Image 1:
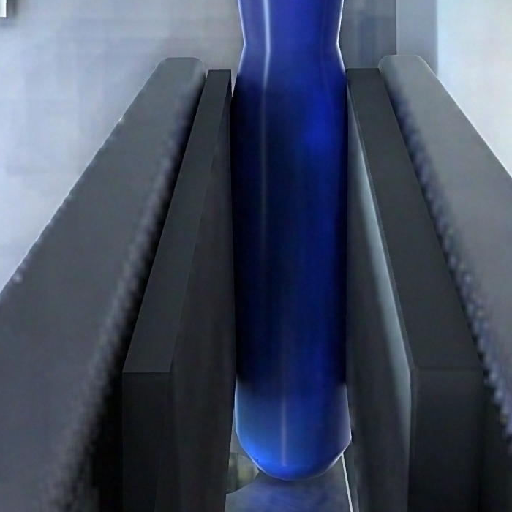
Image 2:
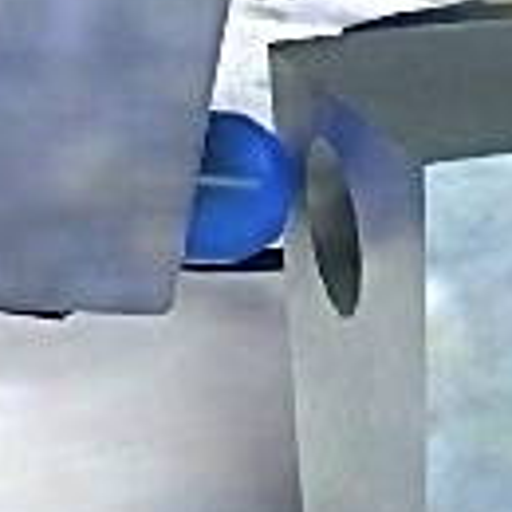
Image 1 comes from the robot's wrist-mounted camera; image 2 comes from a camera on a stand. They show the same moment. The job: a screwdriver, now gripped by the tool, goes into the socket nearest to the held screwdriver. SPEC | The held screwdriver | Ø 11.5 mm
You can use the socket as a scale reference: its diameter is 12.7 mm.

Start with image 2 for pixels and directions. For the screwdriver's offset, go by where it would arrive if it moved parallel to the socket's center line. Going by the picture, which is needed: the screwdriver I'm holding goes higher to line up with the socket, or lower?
lower
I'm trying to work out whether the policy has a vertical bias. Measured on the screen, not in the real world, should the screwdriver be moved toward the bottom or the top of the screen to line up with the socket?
Bottom
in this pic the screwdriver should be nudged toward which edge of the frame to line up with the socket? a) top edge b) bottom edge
b
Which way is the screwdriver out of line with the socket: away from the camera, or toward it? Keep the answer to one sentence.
It is out of line away from the camera.
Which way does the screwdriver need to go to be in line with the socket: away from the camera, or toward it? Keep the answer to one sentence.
It needs to go toward the camera.
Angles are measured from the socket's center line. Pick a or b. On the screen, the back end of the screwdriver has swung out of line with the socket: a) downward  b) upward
b
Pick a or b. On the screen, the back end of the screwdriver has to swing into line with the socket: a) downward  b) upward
a
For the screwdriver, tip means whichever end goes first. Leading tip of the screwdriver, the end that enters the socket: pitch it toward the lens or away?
Toward the lens
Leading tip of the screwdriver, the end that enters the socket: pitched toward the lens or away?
Away
